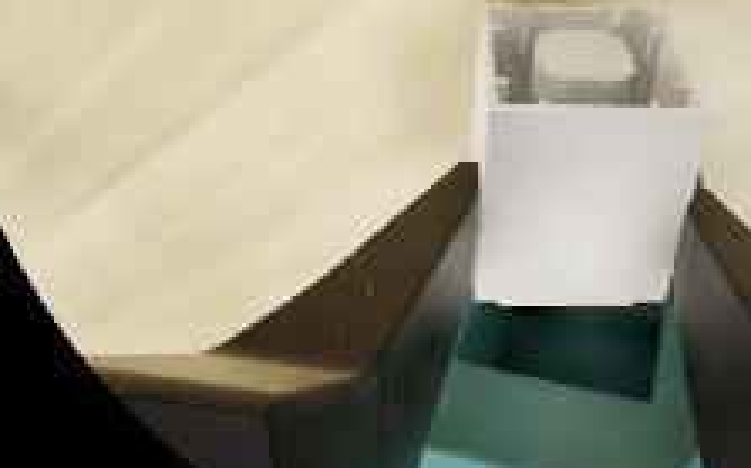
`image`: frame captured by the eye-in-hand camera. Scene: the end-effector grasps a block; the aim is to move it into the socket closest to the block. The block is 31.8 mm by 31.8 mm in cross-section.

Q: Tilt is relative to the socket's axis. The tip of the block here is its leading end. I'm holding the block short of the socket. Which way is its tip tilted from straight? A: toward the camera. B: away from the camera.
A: B

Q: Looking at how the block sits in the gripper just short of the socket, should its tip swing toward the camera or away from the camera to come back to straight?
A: Its tip should swing 3° toward the camera.

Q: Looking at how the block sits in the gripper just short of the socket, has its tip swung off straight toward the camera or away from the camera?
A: Its tip has swung 3° away from the camera.

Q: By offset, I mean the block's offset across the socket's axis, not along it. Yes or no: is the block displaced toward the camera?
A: No

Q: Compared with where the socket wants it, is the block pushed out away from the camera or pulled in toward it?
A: Pushed out

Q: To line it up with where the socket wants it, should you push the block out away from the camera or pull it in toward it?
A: Pull in

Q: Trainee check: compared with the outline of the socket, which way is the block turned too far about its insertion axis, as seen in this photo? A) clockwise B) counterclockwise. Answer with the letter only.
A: B

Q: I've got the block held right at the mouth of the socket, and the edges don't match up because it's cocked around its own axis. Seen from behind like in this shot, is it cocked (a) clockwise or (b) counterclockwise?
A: b

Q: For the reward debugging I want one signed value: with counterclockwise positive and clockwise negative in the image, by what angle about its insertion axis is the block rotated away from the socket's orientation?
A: 20°

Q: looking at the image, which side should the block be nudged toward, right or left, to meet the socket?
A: right

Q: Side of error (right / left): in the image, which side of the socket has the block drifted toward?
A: Left

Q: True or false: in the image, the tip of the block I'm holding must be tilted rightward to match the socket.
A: True

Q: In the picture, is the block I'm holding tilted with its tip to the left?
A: Yes

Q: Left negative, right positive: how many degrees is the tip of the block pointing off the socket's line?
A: -8°

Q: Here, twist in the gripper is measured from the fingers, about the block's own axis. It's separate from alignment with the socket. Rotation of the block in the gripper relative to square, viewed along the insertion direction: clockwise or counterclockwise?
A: Counterclockwise

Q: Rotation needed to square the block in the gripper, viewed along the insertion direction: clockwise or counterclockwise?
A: Clockwise

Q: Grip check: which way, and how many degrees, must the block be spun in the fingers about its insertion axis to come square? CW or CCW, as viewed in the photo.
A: CW 10°
